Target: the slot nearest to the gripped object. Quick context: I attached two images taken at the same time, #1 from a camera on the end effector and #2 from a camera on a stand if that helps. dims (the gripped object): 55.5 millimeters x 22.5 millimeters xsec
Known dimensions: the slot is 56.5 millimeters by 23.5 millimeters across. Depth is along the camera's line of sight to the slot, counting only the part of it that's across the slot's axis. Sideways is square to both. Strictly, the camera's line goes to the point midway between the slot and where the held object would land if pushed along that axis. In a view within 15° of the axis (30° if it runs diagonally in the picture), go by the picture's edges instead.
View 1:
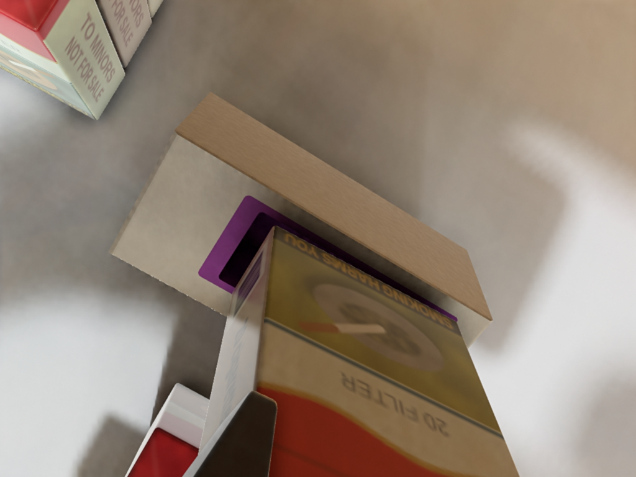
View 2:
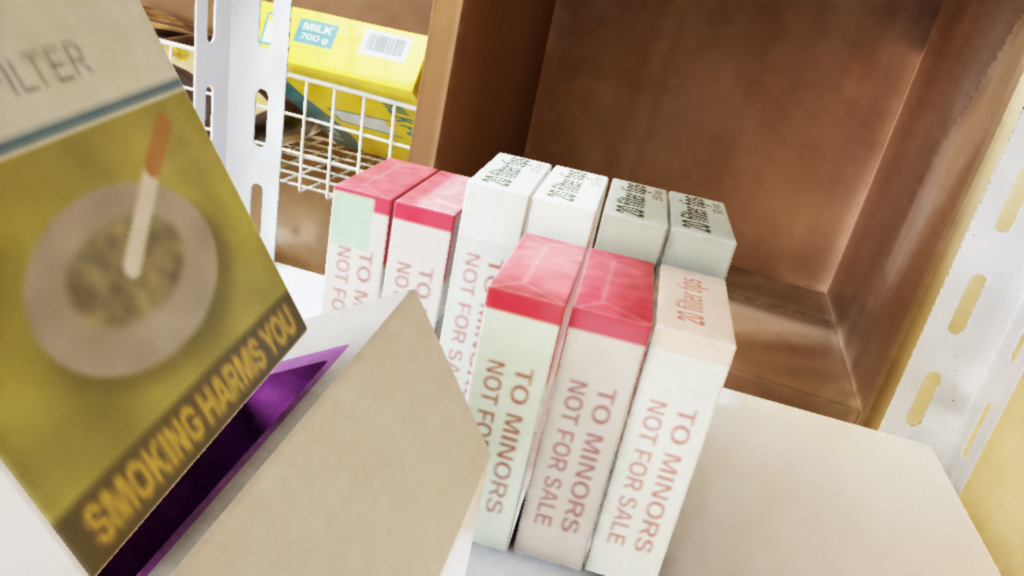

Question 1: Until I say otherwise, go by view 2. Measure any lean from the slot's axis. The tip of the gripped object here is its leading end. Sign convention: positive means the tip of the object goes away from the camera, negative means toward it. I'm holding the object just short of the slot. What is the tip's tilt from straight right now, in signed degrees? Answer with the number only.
4
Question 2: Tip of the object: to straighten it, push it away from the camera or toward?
Toward
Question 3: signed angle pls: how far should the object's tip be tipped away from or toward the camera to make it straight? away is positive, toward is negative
-4°
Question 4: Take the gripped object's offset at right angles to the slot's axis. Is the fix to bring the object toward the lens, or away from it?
Away from the lens, 4.9 mm.
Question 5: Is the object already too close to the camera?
Yes
